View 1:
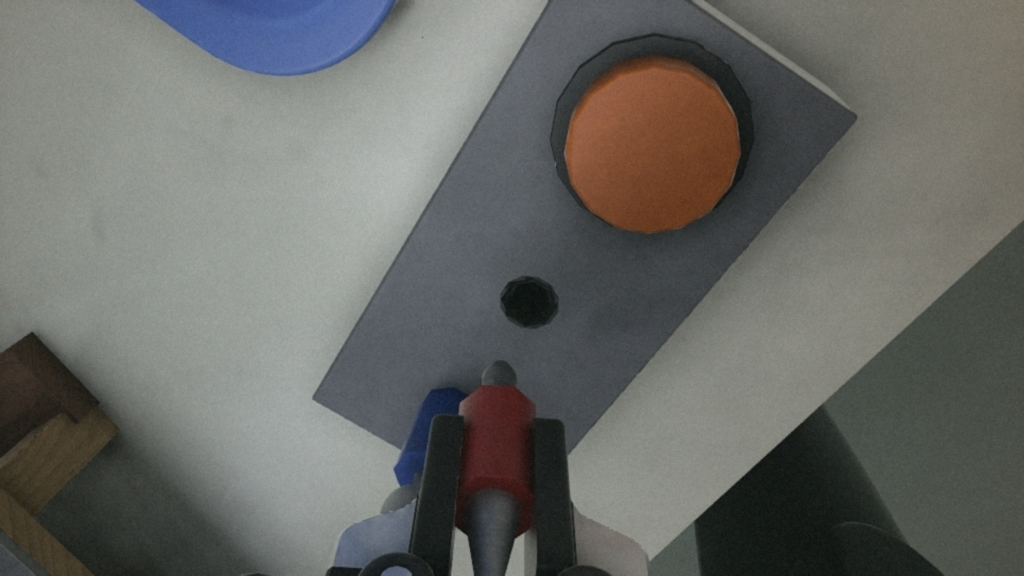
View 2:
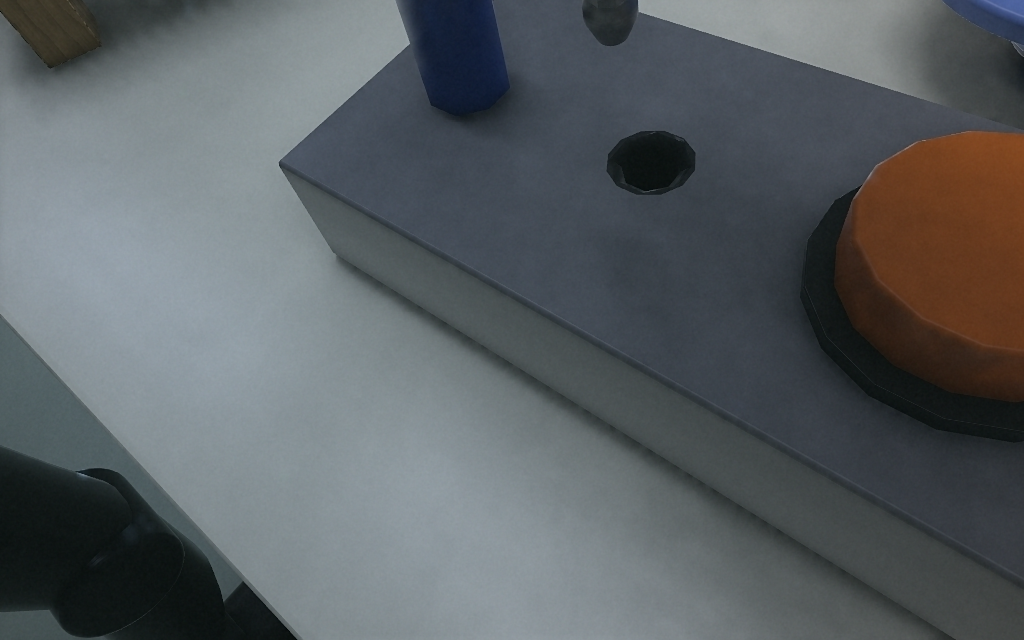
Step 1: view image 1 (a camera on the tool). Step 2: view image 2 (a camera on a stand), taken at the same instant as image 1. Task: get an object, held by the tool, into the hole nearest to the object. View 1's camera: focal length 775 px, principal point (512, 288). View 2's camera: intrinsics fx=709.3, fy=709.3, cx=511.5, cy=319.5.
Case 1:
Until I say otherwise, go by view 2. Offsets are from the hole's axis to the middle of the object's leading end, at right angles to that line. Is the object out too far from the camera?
Yes
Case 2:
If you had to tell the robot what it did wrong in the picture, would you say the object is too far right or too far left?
I'd say it's too far left.
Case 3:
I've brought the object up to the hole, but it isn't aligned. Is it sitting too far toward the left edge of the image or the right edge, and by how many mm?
The left edge, 5 mm
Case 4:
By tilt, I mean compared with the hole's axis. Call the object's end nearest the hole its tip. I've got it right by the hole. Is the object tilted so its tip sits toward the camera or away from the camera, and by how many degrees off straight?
Tip away from the camera, 7°
